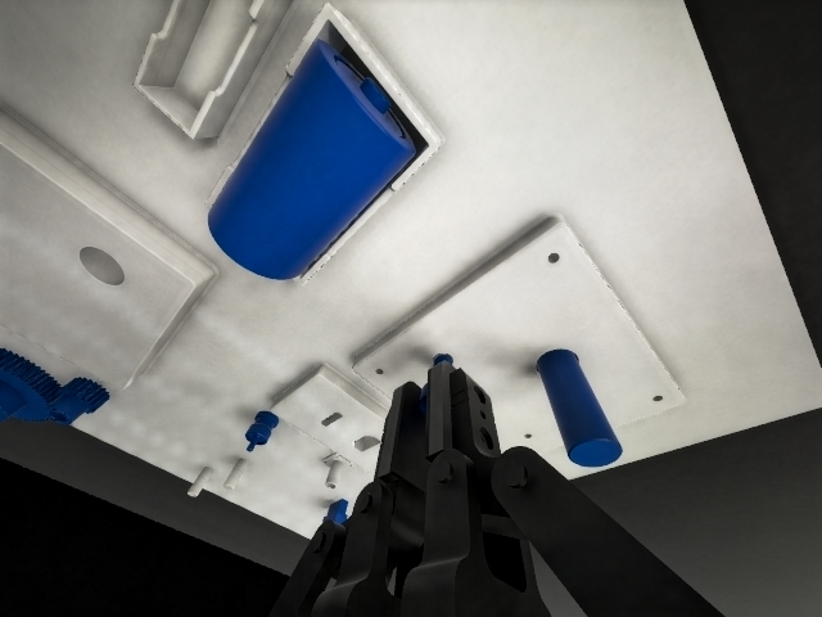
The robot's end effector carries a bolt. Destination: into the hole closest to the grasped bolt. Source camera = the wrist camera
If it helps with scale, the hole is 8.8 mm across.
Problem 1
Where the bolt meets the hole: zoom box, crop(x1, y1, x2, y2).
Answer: crop(380, 300, 510, 430)
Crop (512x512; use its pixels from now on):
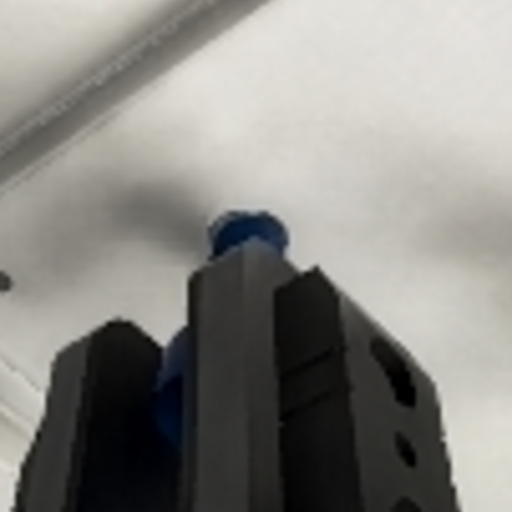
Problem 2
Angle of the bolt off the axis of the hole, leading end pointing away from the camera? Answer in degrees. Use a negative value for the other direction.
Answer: 7
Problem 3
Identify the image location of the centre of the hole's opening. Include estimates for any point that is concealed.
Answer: (247, 238)
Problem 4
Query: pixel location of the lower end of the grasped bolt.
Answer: (249, 245)
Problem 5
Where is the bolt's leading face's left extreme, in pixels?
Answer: (213, 241)
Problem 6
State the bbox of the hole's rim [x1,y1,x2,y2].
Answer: [209, 209, 286, 266]
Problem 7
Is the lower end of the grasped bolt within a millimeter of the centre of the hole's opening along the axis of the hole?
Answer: Yes
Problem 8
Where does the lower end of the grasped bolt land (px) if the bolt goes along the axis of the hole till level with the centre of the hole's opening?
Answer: (249, 239)
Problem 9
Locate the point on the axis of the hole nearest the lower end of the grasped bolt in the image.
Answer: (247, 244)
